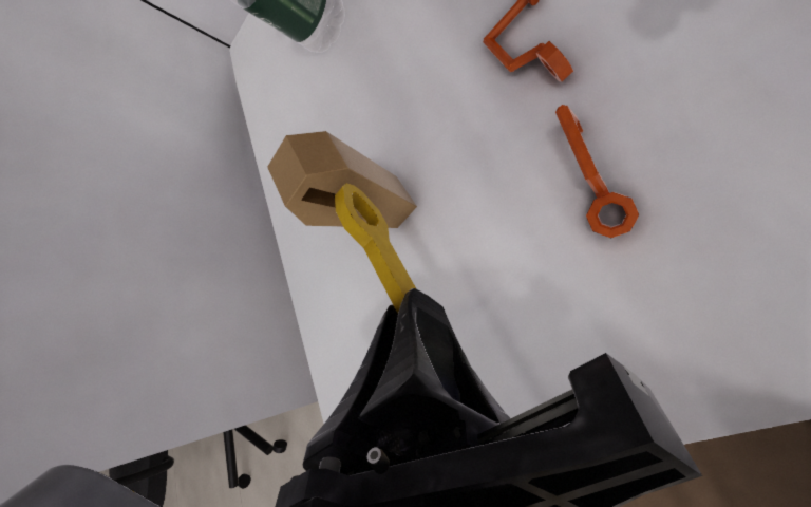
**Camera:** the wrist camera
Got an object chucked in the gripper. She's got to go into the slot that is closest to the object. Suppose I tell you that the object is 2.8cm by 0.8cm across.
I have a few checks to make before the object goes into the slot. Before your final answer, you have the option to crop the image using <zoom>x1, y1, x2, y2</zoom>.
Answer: <zoom>180, 120, 420, 360</zoom>
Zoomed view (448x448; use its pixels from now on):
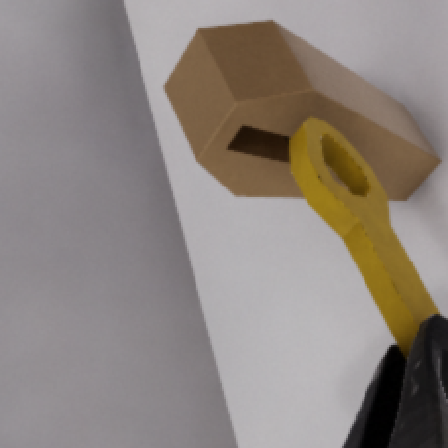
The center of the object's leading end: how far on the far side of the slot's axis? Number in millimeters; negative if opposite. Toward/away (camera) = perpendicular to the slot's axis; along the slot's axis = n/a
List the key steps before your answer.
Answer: Leading end at (310, 127), slot at (272, 146)
Gap along the axis ≈ 9.8 mm
Pushed straight in, it lands at (298, 106)
Its miss has a component of 23.9 px to the near side
Scale that way ≈ 2.1 px/mm
Offset = 23.9 / 2.1 = 11.4 mm
Answer: -11.4
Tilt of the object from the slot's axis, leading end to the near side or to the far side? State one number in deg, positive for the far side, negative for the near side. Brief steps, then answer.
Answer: If it were straight, the object would be seen about 50° from end-on
It's seen about 53° from end-on
Its rear end leans 53 - 50 = 3° to the far side, so its leading end points to the near side
Answer: -3
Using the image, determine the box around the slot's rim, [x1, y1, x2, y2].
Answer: [225, 125, 316, 165]
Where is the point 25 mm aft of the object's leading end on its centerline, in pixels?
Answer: (343, 189)
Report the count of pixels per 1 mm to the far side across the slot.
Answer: 2.0
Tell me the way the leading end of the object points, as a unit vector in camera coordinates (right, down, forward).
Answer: [-0.46, -0.80, 0.39]
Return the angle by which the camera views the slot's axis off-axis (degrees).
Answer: 50
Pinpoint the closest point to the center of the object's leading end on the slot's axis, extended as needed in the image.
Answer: (284, 167)
